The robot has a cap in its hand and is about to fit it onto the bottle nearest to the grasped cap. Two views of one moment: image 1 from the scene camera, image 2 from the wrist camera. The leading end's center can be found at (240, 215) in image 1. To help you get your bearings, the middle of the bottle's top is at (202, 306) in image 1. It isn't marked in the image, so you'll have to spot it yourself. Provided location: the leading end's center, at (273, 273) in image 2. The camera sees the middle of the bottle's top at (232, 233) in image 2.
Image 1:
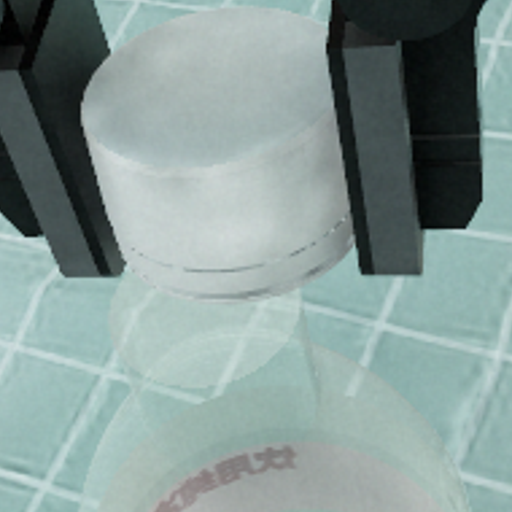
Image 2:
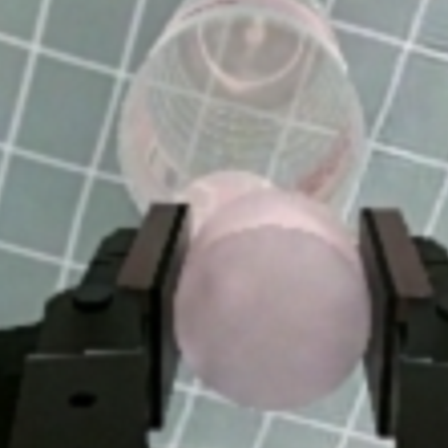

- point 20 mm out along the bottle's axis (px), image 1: (173, 208)
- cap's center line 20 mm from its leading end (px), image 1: (211, 85)
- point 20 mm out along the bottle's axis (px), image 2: (227, 279)
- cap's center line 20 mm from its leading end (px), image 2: (272, 318)
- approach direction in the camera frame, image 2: [0.01, -0.27, 0.96]
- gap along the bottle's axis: 18.2 mm
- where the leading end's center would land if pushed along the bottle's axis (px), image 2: (272, 233)
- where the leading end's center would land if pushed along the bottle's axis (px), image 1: (262, 305)
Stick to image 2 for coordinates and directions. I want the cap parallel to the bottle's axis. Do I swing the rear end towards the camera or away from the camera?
away
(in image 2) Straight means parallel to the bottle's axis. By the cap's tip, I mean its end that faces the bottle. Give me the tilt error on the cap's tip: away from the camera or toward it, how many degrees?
Away from the camera, 6°
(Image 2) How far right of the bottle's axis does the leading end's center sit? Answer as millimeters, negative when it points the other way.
8.0
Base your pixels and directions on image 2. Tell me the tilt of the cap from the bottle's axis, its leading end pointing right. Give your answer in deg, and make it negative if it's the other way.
1
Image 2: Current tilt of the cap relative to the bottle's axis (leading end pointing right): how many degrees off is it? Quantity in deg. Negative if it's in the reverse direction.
1
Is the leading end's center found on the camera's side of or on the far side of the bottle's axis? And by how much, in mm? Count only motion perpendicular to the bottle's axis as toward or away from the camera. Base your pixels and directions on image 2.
camera's side, 0.6 mm
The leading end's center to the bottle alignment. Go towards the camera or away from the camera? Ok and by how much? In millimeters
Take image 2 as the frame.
away, 0.6 mm
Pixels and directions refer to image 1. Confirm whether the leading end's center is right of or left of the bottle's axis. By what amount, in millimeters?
right, 7.7 mm
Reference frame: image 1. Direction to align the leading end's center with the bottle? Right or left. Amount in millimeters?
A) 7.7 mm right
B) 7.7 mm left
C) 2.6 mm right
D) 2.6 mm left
B
